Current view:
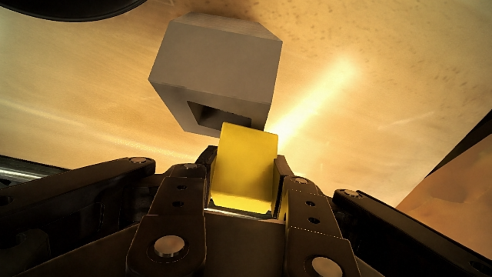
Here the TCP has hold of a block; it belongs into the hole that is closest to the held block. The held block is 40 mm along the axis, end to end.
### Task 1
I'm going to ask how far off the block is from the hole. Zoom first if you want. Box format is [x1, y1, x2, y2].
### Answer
[140, 30, 360, 250]
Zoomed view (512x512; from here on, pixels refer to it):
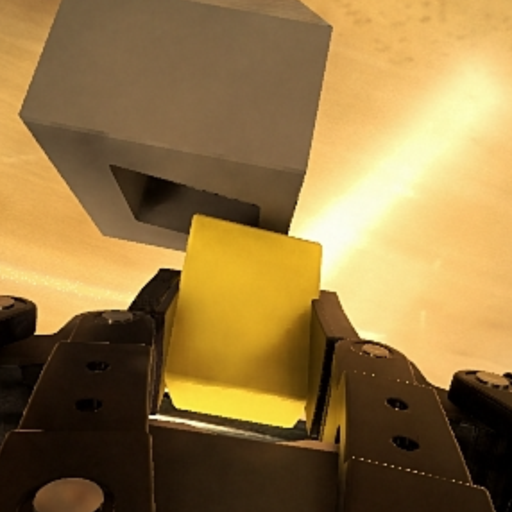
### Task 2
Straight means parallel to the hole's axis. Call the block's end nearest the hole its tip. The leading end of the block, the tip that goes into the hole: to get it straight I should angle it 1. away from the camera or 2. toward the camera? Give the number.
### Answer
2
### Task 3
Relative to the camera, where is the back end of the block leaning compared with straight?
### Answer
Toward the camera
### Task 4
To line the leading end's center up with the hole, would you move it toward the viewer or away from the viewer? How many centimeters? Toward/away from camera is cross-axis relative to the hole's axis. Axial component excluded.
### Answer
0.9 cm toward
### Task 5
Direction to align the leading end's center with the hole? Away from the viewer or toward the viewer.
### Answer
Toward
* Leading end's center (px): (255, 256)
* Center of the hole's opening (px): (191, 213)
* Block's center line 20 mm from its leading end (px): (246, 327)
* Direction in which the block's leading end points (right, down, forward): [0.13, -0.88, 0.45]
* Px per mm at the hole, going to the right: 4.0
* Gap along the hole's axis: 0.5 cm
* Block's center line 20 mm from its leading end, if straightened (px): (241, 329)
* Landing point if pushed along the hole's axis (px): (259, 241)
